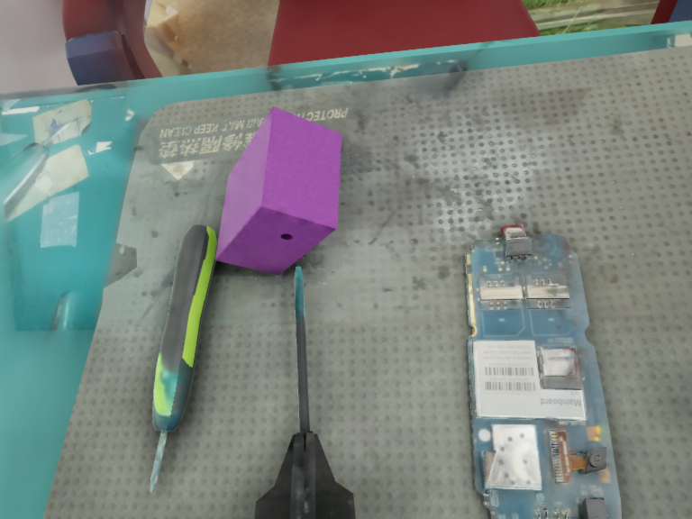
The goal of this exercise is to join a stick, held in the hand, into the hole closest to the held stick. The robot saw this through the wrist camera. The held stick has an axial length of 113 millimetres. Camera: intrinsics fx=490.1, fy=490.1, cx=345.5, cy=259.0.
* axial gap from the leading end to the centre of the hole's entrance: 10.6 mm
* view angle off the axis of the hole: 63 deg
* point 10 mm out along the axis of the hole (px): (284, 259)

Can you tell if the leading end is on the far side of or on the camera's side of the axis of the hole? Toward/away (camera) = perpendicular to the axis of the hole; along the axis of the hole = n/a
far side

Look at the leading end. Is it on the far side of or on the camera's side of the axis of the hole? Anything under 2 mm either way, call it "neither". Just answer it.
far side

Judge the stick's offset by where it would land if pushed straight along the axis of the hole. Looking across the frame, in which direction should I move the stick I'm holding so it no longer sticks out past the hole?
To the left.

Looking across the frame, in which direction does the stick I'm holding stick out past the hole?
To the right.

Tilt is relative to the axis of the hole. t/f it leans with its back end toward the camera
false
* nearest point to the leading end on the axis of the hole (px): (284, 261)

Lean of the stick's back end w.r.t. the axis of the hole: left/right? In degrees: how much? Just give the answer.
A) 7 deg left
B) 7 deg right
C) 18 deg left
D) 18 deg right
B
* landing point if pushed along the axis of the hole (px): (300, 243)
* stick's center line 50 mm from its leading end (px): (303, 397)
